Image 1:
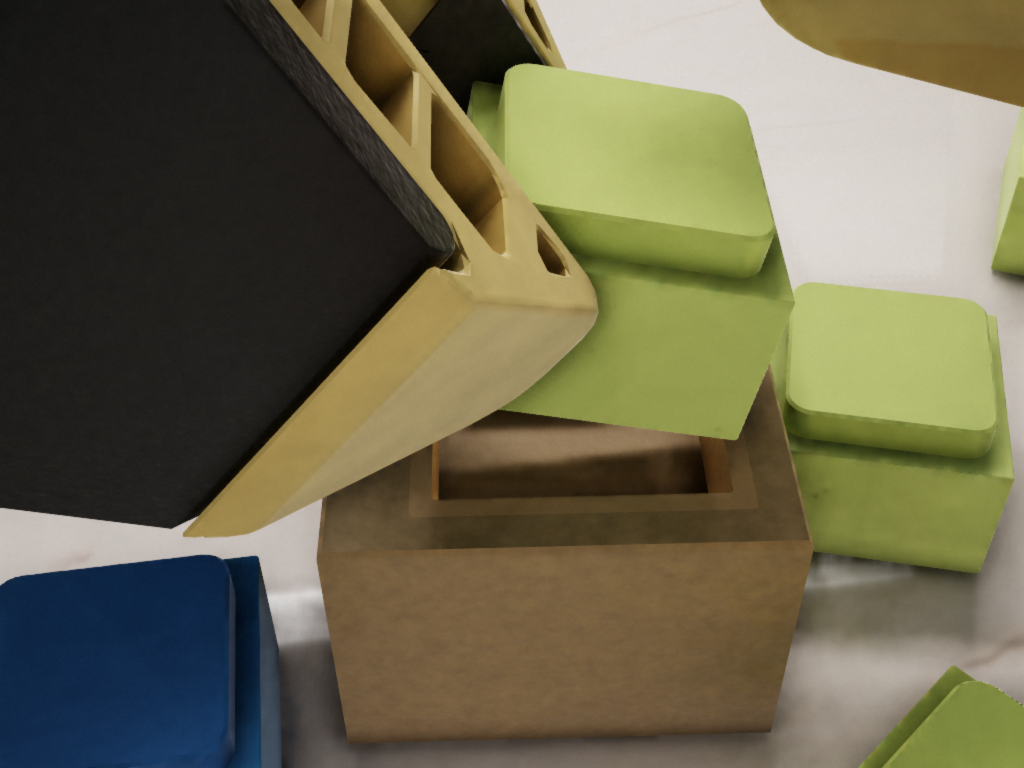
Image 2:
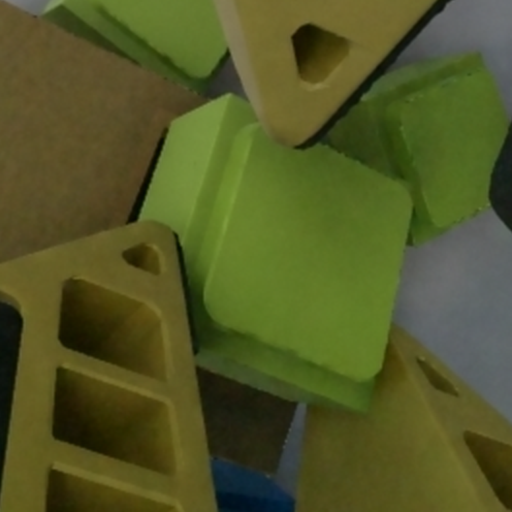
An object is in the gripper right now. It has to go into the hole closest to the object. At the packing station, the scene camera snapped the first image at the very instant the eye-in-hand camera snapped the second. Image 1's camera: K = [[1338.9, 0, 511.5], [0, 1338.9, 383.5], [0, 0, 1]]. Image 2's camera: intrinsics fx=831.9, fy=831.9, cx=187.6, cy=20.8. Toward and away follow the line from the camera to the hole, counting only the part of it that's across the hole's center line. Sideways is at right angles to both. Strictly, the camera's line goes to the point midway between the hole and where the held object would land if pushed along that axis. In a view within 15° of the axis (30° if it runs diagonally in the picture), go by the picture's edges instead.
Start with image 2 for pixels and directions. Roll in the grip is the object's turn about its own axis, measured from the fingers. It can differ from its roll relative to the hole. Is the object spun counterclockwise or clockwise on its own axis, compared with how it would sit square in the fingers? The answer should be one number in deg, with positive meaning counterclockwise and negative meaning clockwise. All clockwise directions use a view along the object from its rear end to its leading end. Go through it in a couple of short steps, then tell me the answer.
Across its leading end, its midline runs from (199, 365) to (258, 160)
Square in the fingers, that would run from (200, 366) to (256, 159)
So it's rolled about 1° clockwise
Answer: -1

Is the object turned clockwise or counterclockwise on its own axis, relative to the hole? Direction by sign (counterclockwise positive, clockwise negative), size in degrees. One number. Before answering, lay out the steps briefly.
Across its leading end, its midline runs from (199, 365) to (258, 160)
Matched to the hole, that would run from (201, 366) to (256, 159)
So it's rolled about 1° clockwise
Answer: -1

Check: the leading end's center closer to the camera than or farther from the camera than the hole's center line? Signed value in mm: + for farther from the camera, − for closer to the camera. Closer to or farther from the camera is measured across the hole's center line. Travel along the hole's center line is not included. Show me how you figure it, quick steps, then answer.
Image 2: leading end at (230, 257), hole at (214, 258)
Image 1: leading end at (582, 323), hole at (573, 390)
Let g be the gap along the axis, d the offset away from image 2's camera, and s the offset downward in image 2
s ≈ -1.0 mm
In image 2 it looks 2.2 mm out along the axis: 0.42 g + 0.91 d + 0.01 s = 2.2
In image 1 it looks 7.6 mm out along the axis: 0.72 g - 0.69 d - 0.1 s = 7.6
Solving: g = 8.8 mm, d = -1.6 mm
Answer: -1.6

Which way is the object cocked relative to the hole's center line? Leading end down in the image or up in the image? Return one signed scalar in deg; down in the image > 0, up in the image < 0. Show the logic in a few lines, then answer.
Leading end at (230, 257)
20 mm back along its center line: (301, 248)
If it were straight, that would be at (295, 278)
The difference has a component of 30.5 px up in the image
At about 7.92 px/mm, that's 30.5 / 7.92 = 3.9 mm
Its rear end leans asin(3.9 / 20) = 11° that way, so its leading end points down in the image
Answer: 11

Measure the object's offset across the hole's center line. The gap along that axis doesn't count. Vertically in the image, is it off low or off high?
High
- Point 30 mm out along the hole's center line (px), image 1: (581, 176)
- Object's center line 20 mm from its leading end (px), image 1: (625, 176)
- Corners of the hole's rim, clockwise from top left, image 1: (435, 302), (696, 296), (733, 492), (431, 499)
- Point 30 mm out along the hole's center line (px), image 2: (308, 291)
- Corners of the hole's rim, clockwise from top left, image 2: (164, 126), (327, 200), (263, 391), (85, 326)
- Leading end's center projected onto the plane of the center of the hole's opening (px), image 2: (207, 249)
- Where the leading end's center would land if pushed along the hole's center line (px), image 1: (580, 379)
